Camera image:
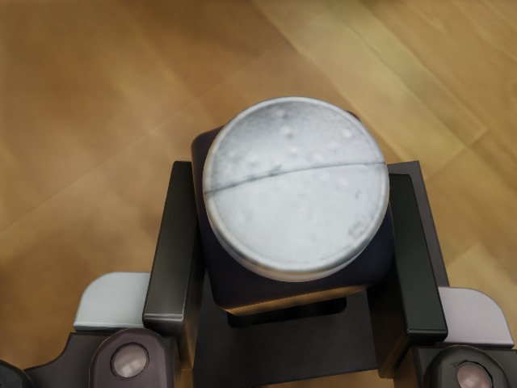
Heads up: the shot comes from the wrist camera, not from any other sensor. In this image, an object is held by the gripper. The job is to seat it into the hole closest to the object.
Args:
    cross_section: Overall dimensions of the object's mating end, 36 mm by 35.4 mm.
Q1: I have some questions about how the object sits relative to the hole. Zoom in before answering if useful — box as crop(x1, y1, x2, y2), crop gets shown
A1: crop(140, 118, 410, 388)
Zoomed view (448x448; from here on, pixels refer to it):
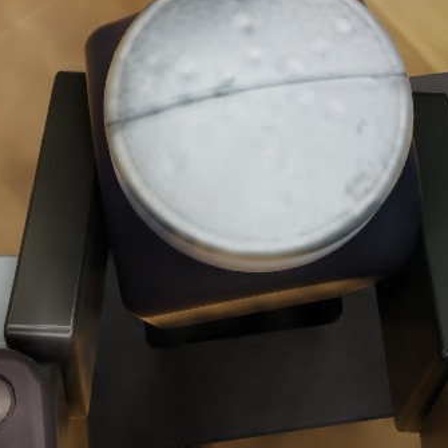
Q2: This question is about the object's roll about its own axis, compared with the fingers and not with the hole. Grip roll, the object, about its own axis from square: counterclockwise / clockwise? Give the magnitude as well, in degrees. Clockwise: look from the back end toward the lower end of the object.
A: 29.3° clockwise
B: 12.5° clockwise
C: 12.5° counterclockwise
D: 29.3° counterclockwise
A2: C
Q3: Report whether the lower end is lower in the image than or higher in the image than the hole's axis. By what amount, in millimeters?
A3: 2 mm higher
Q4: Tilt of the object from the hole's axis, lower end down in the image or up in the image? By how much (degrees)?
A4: 1.1° up
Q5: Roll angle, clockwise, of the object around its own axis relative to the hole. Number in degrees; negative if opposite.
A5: -2.6
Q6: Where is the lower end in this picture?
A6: x=233, y=213
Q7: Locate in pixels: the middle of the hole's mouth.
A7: x=227, y=233
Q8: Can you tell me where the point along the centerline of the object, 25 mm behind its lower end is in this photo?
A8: x=243, y=186
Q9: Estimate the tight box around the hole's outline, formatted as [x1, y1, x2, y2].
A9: [117, 126, 345, 350]
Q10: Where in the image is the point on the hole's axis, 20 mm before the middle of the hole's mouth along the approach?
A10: x=231, y=215
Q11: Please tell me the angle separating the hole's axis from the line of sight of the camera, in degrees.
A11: 9.3
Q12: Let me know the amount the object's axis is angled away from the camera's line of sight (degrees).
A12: 10.0
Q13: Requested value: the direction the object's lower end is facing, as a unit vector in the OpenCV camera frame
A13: [-0.02, 0.27, 0.96]
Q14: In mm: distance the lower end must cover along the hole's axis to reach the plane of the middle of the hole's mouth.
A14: Unclear when looking along the axis: about 7 to 23 mm. A look from the side would help.
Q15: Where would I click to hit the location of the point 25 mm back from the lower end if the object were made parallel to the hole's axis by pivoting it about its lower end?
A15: x=240, y=182
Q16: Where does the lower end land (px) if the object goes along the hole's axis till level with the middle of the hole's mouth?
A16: x=230, y=225
